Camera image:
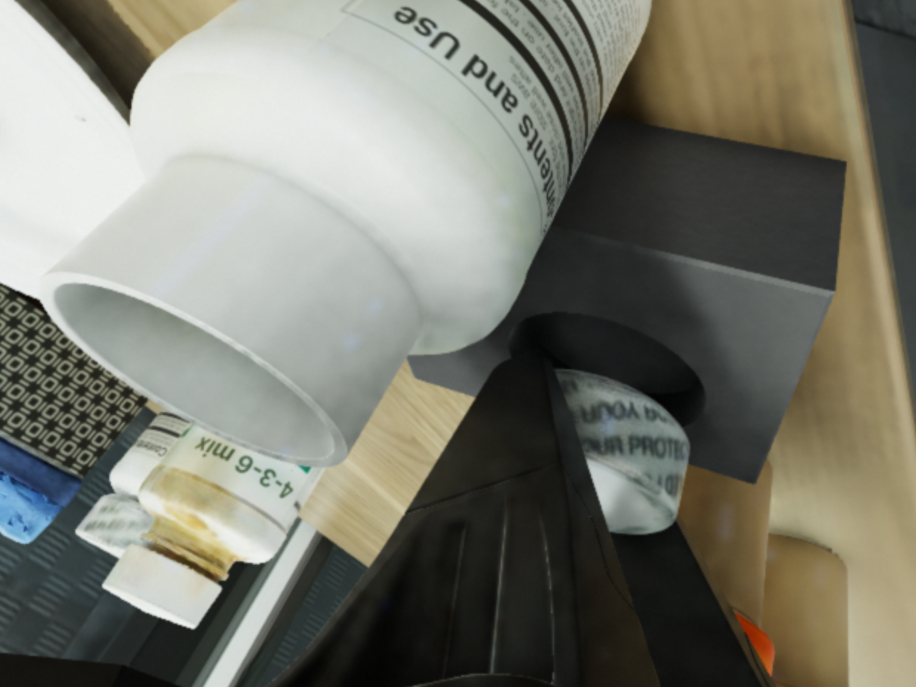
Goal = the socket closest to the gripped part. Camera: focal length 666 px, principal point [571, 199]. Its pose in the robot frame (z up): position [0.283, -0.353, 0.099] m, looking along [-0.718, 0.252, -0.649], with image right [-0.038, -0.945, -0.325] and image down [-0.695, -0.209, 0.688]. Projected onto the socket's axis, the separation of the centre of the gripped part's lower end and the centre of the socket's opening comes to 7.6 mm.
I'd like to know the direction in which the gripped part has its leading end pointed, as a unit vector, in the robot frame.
[0.01, 0.04, -1.00]

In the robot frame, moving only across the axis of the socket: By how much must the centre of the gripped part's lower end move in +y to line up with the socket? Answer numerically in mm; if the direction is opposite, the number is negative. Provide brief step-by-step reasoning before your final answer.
Move right ≈ -1.2 mm, along [-0.16, -0.99, 0.00]
Move away from the camera ≈ -2.5 mm, along [-0.99, 0.16, 0.00]
y: -1.2 × -0.99 + -2.5 × 0.16 = 0.8 mm
So: +0.8

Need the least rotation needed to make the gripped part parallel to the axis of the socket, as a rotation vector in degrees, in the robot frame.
[-2, 0, 0]

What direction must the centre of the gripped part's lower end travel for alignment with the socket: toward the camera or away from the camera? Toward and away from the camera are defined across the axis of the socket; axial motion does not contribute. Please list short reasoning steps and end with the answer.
Leading end at [596, 415], socket at [603, 376]
Gap along the axis ≈ 7.6 mm
Pushed straight in, it lands at [606, 383]
Its miss has a component of 5.6 px away from the camera
Scale that way ≈ 2.23 px/mm
Offset = 5.6 / 2.23 = 2.5 mm
So: Toward
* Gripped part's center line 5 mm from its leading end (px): [589, 438]
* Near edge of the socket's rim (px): [620, 323]
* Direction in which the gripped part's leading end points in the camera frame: [0.29, -0.70, 0.65]
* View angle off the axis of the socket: 62°
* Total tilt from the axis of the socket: 2°
